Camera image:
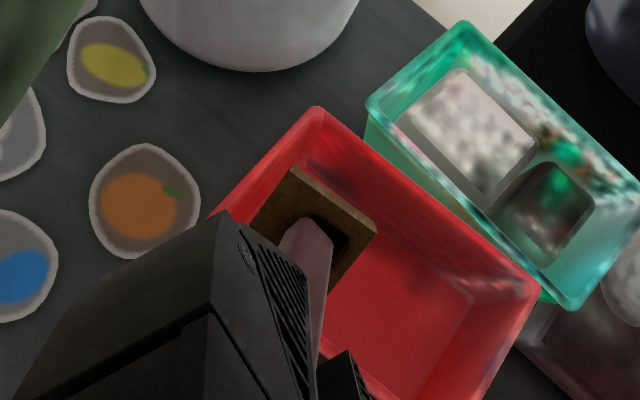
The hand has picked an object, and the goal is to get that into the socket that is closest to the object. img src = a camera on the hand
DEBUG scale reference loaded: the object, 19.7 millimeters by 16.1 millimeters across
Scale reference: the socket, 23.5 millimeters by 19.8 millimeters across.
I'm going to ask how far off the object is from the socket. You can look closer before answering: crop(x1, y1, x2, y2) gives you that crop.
crop(260, 190, 410, 340)
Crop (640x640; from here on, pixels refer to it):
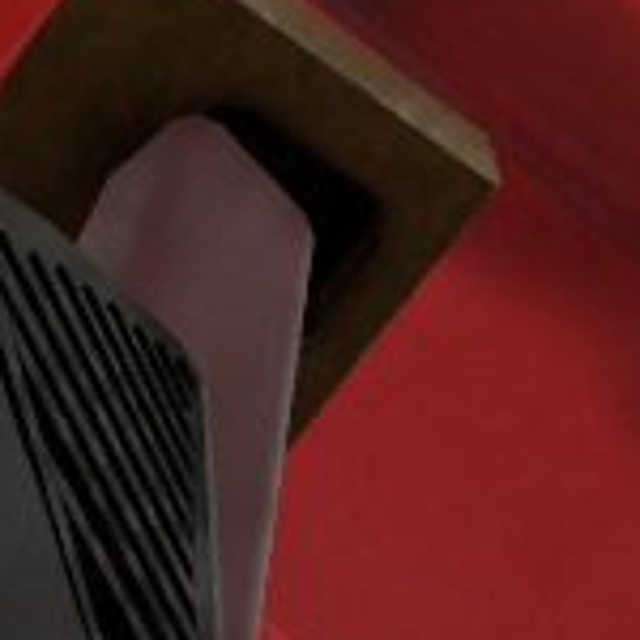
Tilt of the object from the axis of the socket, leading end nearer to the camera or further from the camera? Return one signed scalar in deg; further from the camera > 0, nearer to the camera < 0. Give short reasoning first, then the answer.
Leading end at (205, 219)
30 mm back along its center line: (174, 320)
If it were straight, that would be at (188, 323)
The difference has a component of 0.7 px nearer to the camera
At about 10.68 px/mm, that's 0.7 / 10.68 = 0.1 mm
Its back end leans asin(0.1 / 30) = 0° that way
=> 0
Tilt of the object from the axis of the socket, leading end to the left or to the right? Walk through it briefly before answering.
Leading end at (205, 219)
30 mm back along its center line: (174, 320)
If it were straight, that would be at (188, 323)
The difference has a component of 14.2 px to the left
At about 11.32 px/mm, that's 14.2 / 11.32 = 1.3 mm
Its back end leans asin(1.3 / 30) = 2° that way, so its leading end points to the right
=> right
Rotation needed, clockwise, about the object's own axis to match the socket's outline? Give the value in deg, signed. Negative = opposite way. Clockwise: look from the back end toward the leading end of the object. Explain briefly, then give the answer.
Across its leading end, its midline runs from (140, 149) to (270, 288)
Matched to the socket, that would run from (127, 163) to (283, 275)
So it's rolled about 11° clockwise
=> -11
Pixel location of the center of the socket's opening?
(256, 226)
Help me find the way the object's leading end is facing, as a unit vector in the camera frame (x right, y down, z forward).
[0.07, -0.22, 0.97]
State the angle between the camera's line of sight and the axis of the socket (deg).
18 degrees
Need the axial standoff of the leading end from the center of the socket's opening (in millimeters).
0.5 mm
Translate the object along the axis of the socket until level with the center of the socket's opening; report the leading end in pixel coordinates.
(205, 218)
